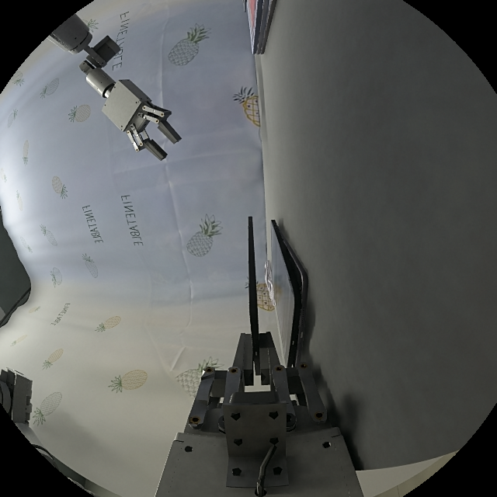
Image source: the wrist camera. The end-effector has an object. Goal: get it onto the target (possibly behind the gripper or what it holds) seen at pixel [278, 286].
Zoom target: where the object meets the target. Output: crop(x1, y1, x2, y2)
crop(160, 190, 450, 480)
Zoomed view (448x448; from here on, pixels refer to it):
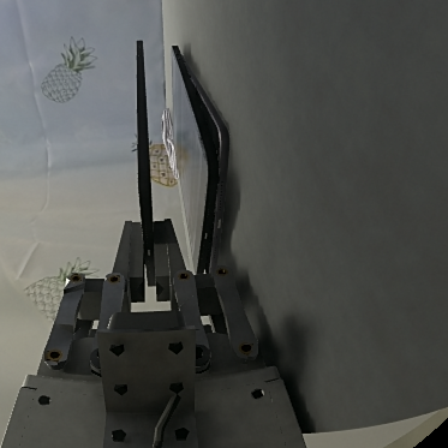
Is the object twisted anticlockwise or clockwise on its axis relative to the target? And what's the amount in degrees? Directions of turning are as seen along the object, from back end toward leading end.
3° clockwise
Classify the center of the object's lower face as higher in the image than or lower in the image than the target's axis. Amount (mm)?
0.6 mm lower
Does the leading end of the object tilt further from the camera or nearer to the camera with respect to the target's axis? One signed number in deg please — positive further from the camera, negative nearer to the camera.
0
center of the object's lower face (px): (149, 152)
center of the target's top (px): (183, 148)
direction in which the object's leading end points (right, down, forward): [1.00, -0.06, -0.03]
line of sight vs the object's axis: 90°
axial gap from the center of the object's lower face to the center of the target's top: 31.1 mm
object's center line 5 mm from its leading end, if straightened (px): (143, 152)
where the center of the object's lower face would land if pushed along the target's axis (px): (185, 149)
